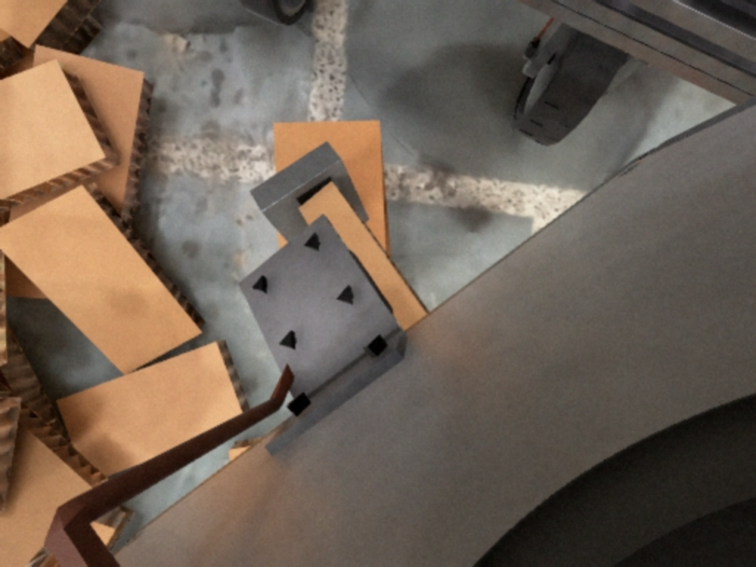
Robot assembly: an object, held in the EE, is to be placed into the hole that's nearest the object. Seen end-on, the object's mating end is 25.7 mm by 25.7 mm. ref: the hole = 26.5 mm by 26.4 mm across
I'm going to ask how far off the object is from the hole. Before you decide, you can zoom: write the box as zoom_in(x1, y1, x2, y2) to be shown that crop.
zoom_in(250, 170, 420, 340)
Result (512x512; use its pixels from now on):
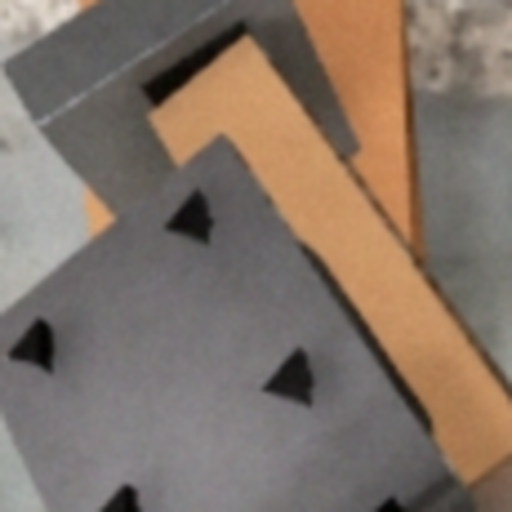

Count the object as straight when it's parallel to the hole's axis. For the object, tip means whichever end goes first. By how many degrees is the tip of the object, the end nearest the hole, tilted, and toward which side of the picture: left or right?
2° to the right

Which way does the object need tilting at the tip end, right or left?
Left

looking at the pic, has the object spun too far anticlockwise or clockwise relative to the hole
anticlockwise

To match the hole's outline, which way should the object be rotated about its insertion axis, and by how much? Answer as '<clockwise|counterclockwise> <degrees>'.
clockwise 9

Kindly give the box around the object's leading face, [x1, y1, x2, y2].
[147, 32, 309, 180]

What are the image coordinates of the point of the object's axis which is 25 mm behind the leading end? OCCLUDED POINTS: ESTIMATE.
(281, 185)

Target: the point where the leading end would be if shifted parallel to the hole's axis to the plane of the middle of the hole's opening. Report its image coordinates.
(219, 93)

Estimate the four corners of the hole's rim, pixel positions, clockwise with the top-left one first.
(138, 87), (250, 14), (292, 96), (191, 163)

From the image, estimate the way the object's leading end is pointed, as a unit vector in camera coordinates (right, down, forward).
[-0.46, -0.70, 0.55]

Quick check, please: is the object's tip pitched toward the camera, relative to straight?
No

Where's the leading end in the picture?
(231, 110)

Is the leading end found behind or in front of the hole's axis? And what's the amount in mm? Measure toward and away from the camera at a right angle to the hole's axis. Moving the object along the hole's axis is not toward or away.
Behind, 0.3 mm

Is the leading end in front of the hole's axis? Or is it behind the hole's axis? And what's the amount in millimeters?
Behind, 0.3 mm

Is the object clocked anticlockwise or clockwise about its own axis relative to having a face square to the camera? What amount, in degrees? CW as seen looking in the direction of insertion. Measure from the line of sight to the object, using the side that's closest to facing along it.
Anticlockwise, 8°

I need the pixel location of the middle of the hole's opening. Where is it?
(219, 92)

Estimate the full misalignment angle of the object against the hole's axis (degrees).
4°
